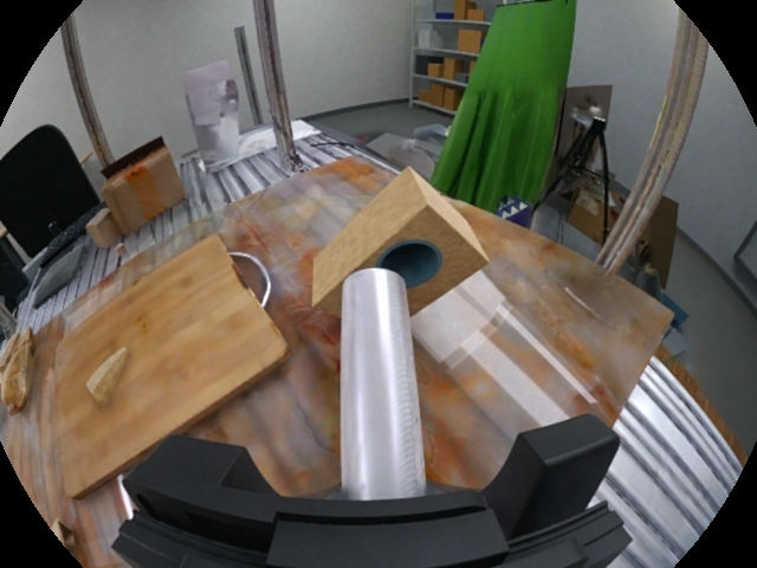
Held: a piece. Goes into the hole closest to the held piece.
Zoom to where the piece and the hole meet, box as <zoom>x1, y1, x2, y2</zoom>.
<zoom>170, 168, 570, 568</zoom>
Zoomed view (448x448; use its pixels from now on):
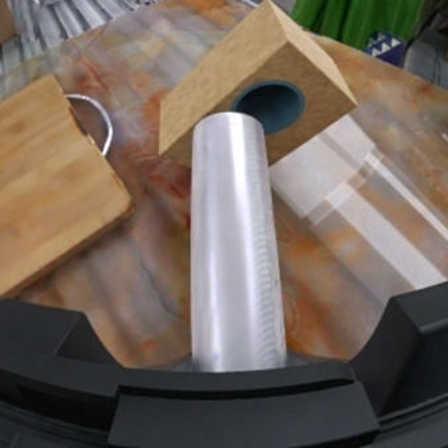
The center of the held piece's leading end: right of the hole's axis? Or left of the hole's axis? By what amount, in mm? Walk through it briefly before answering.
Leading end at (228, 133), hole at (268, 109)
Gap along the axis ≈ 16.3 mm
Pushed straight in, it lands at (225, 113)
Its miss has a component of 43.0 px left
Scale that way ≈ 1.6 px/mm
Offset = 43.0 / 1.6 = 26.9 mm
So: left, 26.9 mm
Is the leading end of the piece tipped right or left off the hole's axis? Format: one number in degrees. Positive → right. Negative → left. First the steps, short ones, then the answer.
Leading end at (228, 133)
50 mm back along its center line: (232, 214)
If it were straight, that would be at (240, 209)
The difference has a component of 9.9 px left
At about 2.0 px/mm, that's 9.9 / 2.0 = 5.0 mm
Its back end leans asin(5.0 / 50) = 6° that way, so its leading end points right
So: 6
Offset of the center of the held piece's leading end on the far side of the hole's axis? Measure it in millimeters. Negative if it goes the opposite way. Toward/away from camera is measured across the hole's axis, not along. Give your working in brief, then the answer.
Leading end at (228, 133), hole at (268, 109)
Gap along the axis ≈ 16.3 mm
Pushed straight in, it lands at (225, 113)
Its miss has a component of 5.7 px toward the camera
Scale that way ≈ 1.11 px/mm
Offset = 5.7 / 1.11 = 5.1 mm
So: -5.1
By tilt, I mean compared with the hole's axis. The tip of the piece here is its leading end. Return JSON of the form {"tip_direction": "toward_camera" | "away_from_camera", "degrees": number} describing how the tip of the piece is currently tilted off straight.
{"tip_direction": "toward_camera", "degrees": 5}
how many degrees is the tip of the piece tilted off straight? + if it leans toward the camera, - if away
+5°
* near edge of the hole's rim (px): (264, 85)
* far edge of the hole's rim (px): (271, 130)
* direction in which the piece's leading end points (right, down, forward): [-0.05, -0.81, 0.58]
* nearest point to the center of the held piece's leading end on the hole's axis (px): (273, 128)
